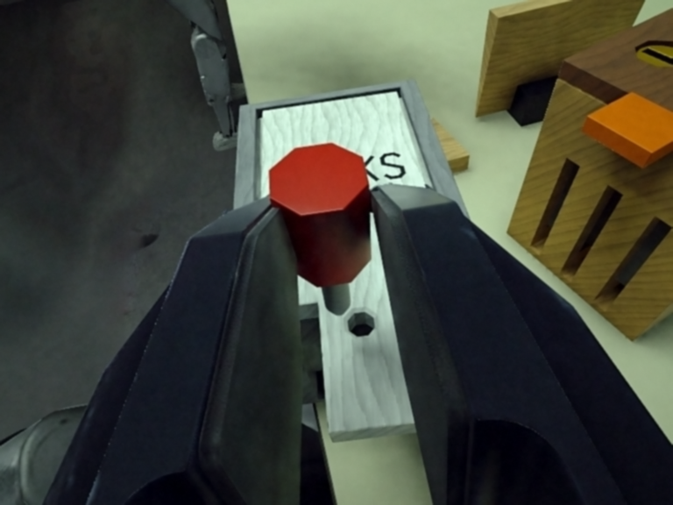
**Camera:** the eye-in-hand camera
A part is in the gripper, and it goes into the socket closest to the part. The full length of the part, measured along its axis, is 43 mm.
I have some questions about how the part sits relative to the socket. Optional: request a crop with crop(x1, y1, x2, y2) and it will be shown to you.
crop(240, 190, 450, 400)
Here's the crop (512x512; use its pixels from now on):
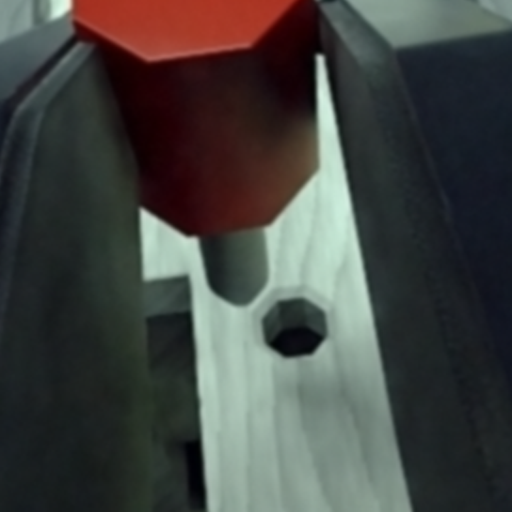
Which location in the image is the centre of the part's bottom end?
[240, 293]
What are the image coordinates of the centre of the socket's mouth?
[294, 322]
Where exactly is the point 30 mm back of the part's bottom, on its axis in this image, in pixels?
[209, 96]
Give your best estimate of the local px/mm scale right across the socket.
9.1
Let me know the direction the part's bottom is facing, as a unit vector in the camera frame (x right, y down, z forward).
[0.08, 0.59, 0.81]
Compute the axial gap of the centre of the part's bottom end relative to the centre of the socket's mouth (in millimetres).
14.9 mm
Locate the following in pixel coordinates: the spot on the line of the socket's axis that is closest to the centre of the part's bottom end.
[285, 250]
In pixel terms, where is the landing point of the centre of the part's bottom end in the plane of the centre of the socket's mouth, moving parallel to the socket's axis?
[254, 362]
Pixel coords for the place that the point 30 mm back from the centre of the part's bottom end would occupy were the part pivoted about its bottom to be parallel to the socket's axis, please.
[200, 89]
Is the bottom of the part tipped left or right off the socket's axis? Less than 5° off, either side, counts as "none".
none
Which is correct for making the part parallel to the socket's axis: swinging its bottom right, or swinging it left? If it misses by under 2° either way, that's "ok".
ok
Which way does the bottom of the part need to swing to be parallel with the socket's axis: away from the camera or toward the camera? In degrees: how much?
toward, 1°
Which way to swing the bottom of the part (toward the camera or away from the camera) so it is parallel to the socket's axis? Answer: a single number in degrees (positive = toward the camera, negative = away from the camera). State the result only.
1
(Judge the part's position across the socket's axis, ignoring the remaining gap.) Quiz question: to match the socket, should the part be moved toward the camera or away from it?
Away from it
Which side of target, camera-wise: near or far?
Near.
